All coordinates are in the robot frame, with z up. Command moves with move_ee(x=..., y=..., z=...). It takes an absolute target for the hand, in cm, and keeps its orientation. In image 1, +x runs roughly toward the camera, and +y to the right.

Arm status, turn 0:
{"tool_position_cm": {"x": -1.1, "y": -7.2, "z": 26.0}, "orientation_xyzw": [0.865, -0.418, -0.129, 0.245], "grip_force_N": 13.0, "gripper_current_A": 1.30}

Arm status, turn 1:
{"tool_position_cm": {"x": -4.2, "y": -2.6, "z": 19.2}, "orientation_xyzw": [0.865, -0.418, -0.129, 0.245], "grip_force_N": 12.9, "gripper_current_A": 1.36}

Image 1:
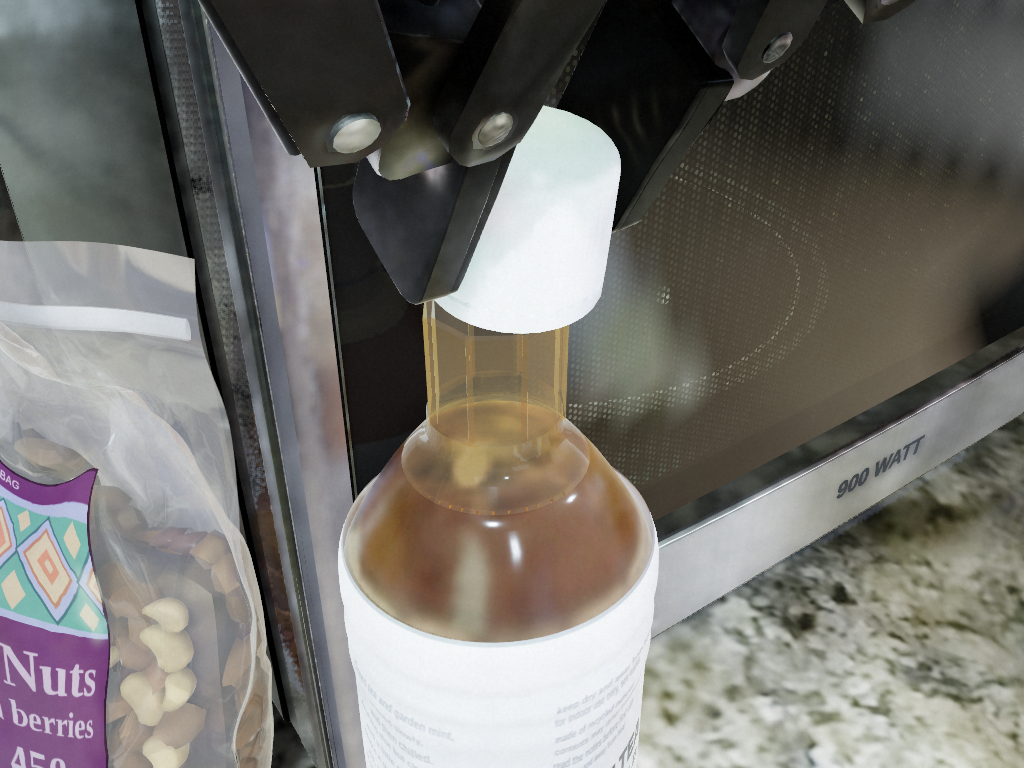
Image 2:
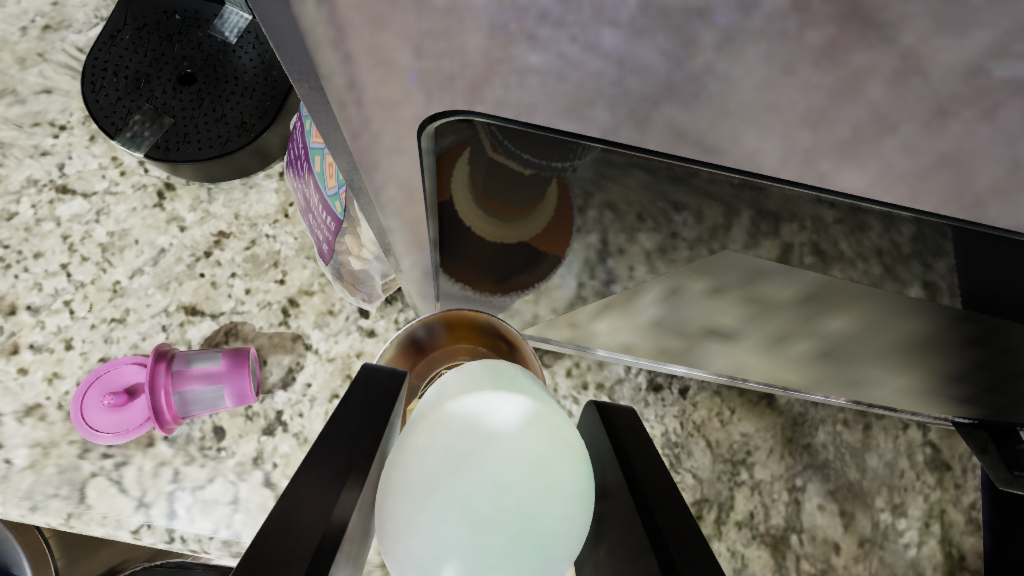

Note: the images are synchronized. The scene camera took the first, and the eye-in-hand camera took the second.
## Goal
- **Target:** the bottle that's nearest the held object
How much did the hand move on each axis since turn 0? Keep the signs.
{"x": -3.1, "y": 4.6, "z": -6.8}
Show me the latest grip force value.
12.9 N
